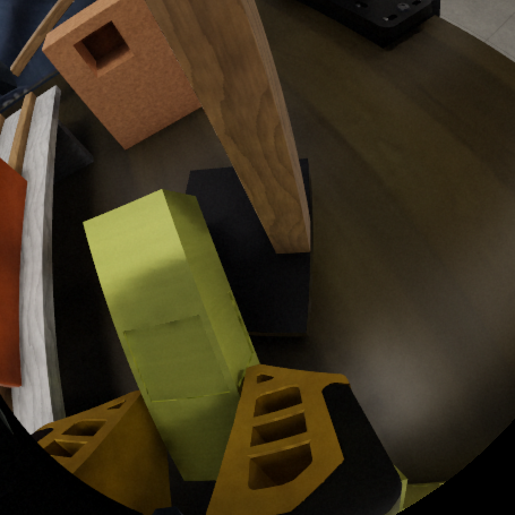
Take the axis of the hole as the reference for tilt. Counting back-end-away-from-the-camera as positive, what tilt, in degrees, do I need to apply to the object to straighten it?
-26 degrees

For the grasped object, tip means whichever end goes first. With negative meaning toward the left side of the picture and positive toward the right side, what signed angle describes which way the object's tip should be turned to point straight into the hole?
+4°

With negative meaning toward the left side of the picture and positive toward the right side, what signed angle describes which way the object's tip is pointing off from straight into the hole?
-4°

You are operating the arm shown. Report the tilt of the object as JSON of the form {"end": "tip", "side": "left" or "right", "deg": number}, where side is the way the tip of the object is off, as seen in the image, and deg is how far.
{"end": "tip", "side": "left", "deg": 4}

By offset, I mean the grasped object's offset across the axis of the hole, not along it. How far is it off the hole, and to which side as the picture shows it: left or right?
3.2 mm to the right

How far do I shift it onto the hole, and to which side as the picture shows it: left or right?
3.2 mm to the left
